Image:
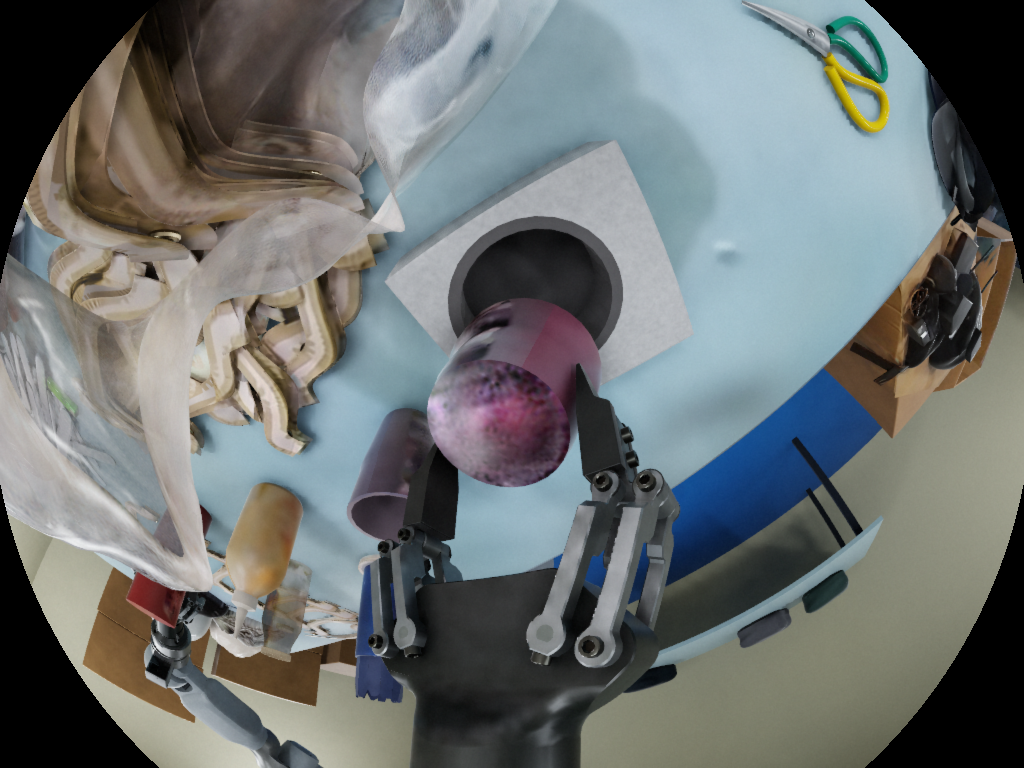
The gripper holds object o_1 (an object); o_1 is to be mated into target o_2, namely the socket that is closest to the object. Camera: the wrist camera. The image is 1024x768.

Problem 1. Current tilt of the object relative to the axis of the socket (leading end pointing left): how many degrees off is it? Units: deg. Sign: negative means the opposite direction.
-15.7
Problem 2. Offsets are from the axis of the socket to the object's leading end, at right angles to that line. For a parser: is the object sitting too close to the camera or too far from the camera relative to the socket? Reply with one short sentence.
It is too far from the camera.
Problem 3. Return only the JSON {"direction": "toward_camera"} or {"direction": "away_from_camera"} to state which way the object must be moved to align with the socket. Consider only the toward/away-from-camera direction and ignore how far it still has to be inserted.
{"direction": "toward_camera"}
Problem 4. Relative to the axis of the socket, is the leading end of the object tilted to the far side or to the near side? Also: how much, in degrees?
Far side, 15.5°
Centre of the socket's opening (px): (538, 305)
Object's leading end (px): (526, 371)
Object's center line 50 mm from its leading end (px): (502, 416)
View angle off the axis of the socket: 25.1°
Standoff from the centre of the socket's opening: 16 mm
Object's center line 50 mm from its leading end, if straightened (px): (540, 434)
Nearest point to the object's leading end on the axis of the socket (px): (543, 317)
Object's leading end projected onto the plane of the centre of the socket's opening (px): (523, 356)
